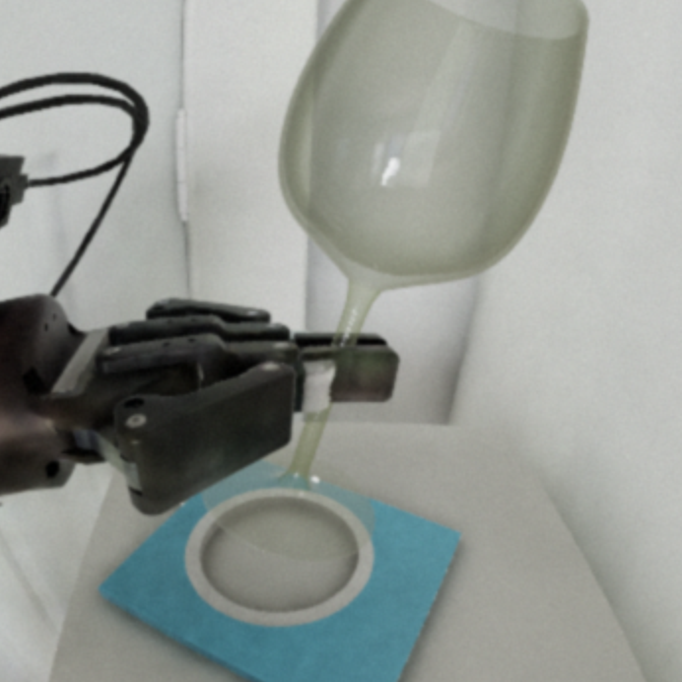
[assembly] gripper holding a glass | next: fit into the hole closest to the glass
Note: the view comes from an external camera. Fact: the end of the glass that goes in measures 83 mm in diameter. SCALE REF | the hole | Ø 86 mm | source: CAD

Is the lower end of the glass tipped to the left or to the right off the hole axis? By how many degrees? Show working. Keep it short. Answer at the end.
Lower end at (289, 498)
50 mm back along its center line: (322, 405)
If it were straight, that would be at (290, 403)
The difference has a component of 31.9 px to the right
At about 2.5 px/mm, that's 31.9 / 2.5 = 12.8 mm
Its tail end leans asin(12.8 / 50) = 15° that way, so its lower end points to the left
Final answer: left, 15°
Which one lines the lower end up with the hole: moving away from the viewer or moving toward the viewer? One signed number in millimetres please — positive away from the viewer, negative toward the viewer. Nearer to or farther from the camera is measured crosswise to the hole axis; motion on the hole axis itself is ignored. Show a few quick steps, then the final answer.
Lower end at (289, 498), hole at (279, 547)
Gap along the axis ≈ 41.7 mm
Pushed straight in, it lands at (289, 559)
Its miss has a component of 11.4 px toward the viewer
Scale that way ≈ 1.37 px/mm
Offset = 11.4 / 1.37 = 8.3 mm
Final answer: 8.3
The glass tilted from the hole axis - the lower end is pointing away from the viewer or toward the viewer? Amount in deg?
toward, 2°
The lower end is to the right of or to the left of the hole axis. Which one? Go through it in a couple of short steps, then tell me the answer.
Lower end at (289, 498), hole at (279, 547)
Gap along the axis ≈ 41.7 mm
Pushed straight in, it lands at (289, 559)
Its miss has a component of 10.0 px to the right
Scale that way ≈ 1.88 px/mm
Offset = 10.0 / 1.88 = 5.3 mm
Final answer: right
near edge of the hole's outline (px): (279, 612)
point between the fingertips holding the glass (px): (386, 367)
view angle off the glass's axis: 54°
